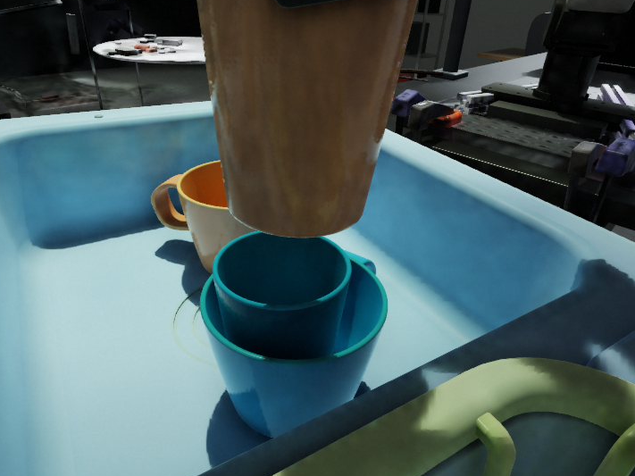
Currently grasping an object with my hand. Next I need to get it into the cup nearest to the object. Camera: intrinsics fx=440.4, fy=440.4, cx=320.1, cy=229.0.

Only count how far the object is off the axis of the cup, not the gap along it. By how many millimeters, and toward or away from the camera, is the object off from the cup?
19.9 mm toward the camera.
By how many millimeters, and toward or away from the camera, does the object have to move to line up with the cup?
19.9 mm away from the camera.
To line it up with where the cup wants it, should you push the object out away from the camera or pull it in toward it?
Push out
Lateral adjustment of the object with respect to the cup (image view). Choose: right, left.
Left
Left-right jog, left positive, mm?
3.0 mm
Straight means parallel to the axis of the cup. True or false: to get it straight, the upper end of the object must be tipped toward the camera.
True
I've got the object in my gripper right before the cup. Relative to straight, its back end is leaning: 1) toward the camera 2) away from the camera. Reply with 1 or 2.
2
